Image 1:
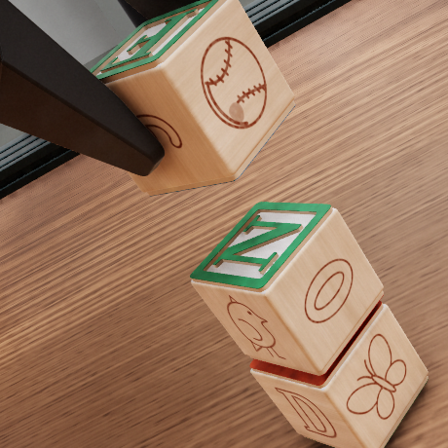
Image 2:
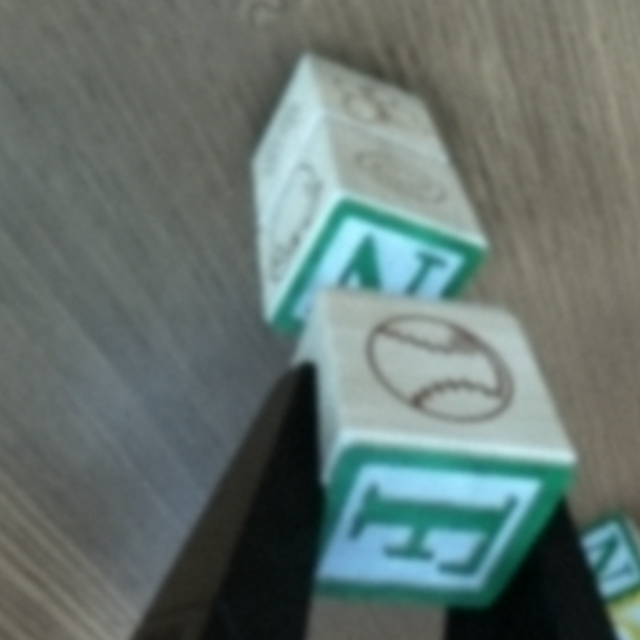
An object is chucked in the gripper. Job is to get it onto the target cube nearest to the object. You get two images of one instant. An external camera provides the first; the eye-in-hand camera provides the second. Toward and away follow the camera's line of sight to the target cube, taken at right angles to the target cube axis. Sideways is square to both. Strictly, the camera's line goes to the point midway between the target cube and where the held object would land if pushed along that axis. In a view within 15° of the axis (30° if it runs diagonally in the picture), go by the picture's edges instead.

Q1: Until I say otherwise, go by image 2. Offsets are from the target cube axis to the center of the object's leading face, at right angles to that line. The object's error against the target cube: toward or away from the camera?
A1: Toward
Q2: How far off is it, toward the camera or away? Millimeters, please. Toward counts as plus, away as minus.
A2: +4.7 mm
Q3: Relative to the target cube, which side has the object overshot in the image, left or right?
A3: Left
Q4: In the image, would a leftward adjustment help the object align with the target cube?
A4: No
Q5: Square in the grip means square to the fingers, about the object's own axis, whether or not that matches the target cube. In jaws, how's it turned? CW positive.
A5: -12°
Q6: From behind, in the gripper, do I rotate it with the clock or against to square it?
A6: with
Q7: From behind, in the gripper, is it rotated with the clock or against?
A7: against
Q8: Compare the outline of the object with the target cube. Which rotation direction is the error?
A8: Counterclockwise
